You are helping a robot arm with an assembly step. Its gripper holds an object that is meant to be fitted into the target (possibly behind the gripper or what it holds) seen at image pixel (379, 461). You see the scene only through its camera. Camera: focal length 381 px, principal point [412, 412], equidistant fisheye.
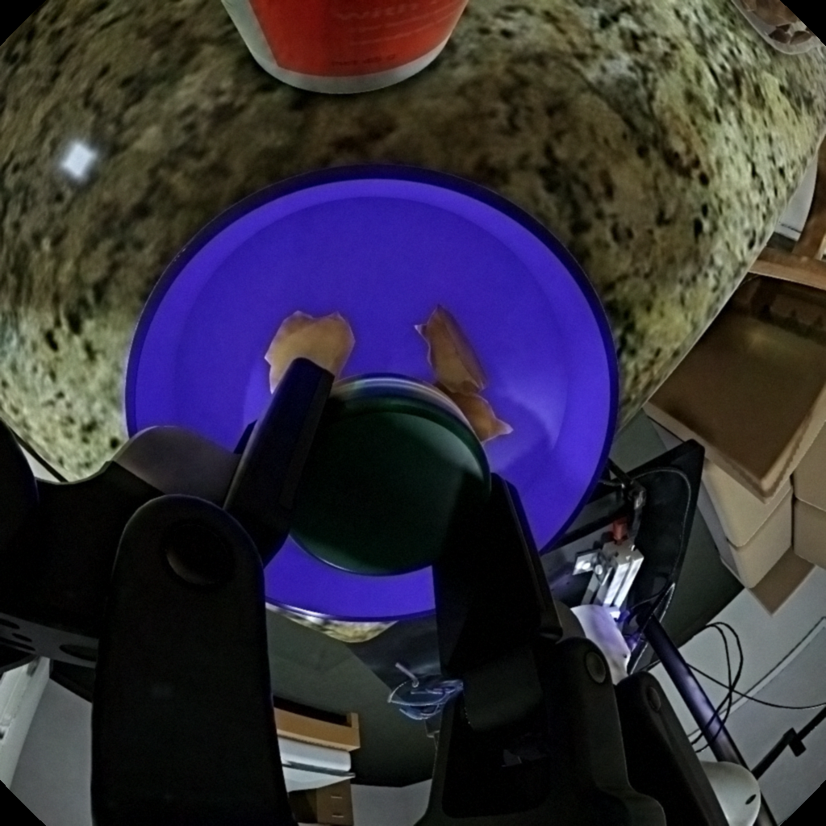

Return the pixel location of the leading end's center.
[379, 464]
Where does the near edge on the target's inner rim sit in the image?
[354, 178]
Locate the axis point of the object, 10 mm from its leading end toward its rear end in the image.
[382, 492]
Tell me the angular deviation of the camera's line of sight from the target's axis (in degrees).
31 degrees
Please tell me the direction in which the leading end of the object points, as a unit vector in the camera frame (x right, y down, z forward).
[-0.13, -0.40, 0.91]
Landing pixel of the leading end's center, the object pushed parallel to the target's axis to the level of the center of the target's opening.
[379, 461]
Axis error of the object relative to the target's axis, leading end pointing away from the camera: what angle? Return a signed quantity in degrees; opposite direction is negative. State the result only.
1
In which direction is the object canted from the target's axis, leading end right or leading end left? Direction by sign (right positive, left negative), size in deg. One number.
0
